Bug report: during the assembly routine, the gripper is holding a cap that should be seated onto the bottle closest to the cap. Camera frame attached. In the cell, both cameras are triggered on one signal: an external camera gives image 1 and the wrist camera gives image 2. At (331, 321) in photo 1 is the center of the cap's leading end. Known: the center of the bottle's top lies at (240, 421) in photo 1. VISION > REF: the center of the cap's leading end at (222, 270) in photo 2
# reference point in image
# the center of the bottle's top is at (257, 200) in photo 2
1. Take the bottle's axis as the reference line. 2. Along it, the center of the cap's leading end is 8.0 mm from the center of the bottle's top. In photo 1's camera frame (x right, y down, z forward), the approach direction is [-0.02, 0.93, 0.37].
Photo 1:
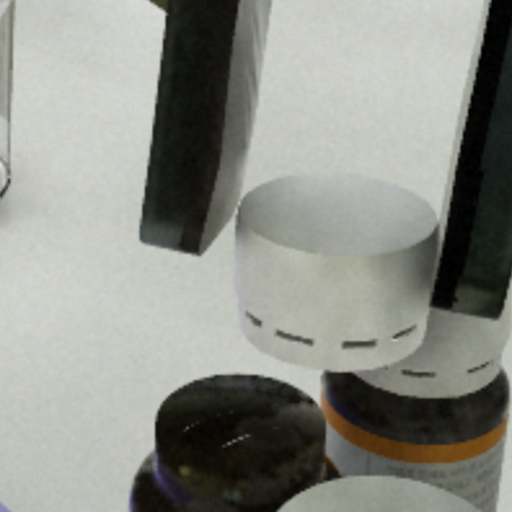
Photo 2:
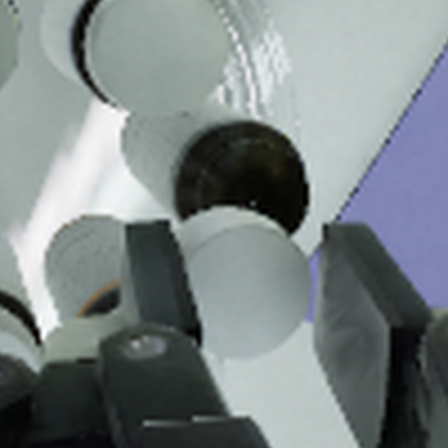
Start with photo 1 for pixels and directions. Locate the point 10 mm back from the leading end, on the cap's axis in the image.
(335, 239)
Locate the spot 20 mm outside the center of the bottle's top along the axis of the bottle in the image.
(245, 253)
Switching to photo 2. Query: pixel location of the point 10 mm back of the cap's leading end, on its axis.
(238, 287)
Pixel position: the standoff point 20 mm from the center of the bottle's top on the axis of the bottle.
(295, 226)
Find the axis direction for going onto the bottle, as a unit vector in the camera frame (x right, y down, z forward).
[-0.12, -0.09, 0.99]
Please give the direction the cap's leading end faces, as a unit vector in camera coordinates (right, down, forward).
[-0.12, -0.09, 0.99]
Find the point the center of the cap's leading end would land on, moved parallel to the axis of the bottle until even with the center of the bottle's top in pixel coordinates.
(210, 258)
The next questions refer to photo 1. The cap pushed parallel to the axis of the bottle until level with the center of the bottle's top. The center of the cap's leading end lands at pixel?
(327, 382)
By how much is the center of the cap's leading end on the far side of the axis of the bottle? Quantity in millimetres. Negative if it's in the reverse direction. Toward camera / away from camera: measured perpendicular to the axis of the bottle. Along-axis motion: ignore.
8.2
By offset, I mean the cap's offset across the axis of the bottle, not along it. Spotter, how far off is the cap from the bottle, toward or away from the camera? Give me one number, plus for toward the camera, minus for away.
-8.2 mm
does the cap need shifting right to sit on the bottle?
no
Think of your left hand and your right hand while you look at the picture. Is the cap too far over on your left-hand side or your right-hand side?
It's too far over on the right-hand side.
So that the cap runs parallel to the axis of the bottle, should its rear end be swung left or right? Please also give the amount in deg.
0 degrees
